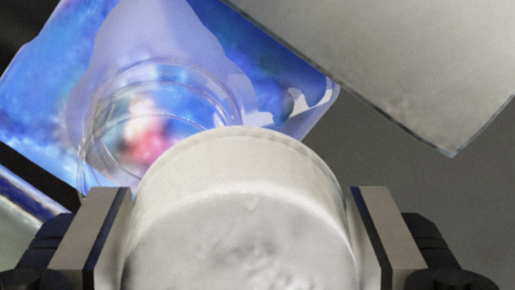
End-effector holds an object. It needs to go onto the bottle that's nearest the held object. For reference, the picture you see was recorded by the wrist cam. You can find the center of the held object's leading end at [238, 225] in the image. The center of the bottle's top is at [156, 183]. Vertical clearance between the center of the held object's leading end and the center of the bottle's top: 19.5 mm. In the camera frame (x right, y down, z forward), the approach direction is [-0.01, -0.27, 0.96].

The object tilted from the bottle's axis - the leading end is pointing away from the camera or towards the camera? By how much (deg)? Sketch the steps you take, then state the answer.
If it were straight, the object would be seen about 27° from end-on
It's seen about 30° from end-on
Its tail end leans 30 - 27 = 3° away from the camera, so its leading end points towards the camera
Final answer: Towards, 3°
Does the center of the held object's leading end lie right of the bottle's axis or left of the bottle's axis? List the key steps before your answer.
Leading end at [238, 225], bottle at [156, 183]
Gap along the axis ≈ 19.5 mm
Pushed straight on, it lands at [237, 181]
Its miss has a component of 80.3 px right
Scale that way ≈ 4.77 px/mm
Offset = 80.3 / 4.77 = 16.8 mm
Final answer: Right
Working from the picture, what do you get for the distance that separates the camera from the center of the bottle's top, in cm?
17.8 cm
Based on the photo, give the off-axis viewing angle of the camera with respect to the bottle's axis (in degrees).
25°
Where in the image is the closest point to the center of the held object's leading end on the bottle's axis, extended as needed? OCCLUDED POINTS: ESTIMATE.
[148, 227]
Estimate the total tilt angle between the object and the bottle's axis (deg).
3°
